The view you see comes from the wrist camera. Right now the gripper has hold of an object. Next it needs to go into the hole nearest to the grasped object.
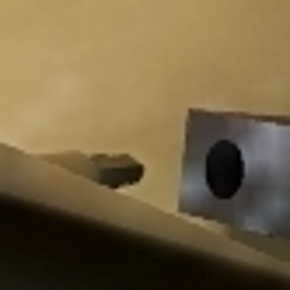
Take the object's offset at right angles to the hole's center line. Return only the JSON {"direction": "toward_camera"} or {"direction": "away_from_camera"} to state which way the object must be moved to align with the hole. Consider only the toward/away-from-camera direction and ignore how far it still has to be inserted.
{"direction": "toward_camera"}

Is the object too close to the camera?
No.

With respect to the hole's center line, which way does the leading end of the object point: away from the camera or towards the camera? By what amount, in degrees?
26° away

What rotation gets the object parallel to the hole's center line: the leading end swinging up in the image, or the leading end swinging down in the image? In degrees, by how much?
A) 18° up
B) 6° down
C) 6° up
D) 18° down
B

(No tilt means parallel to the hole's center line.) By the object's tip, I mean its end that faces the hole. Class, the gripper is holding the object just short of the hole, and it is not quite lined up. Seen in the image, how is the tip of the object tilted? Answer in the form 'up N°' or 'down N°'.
up 6°
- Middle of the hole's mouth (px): (224, 169)
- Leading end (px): (140, 168)
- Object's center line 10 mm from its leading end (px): (111, 173)
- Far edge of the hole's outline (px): (204, 168)
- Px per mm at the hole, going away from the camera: 4.0
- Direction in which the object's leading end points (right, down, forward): [0.62, 0.03, 0.78]
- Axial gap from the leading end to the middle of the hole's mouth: 11 mm
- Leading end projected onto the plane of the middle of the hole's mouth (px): (194, 172)
